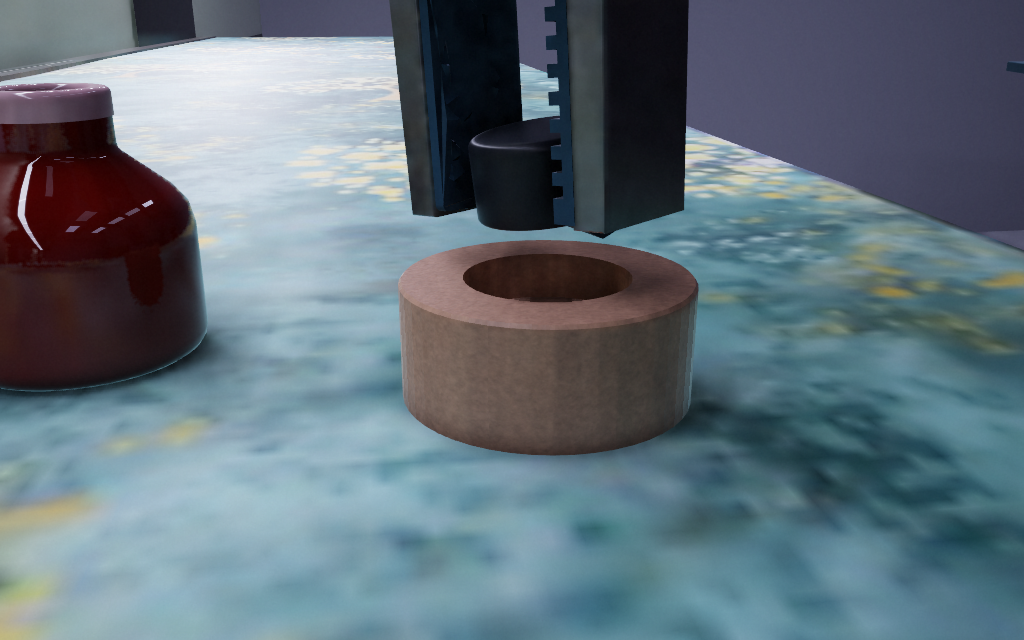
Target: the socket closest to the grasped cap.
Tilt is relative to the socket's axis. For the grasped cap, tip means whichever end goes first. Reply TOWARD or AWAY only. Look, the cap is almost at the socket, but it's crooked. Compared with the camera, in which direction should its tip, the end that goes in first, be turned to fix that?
TOWARD

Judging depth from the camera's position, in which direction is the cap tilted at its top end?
Toward the camera's position

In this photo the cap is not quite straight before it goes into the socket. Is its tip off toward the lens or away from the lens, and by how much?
Away from the lens, 3°

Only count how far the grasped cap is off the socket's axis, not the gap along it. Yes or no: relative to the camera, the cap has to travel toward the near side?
Yes

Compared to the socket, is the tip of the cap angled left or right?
Right.

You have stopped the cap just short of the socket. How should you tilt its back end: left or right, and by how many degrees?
Right, 9°

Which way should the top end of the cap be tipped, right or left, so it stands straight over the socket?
It should be tipped right.
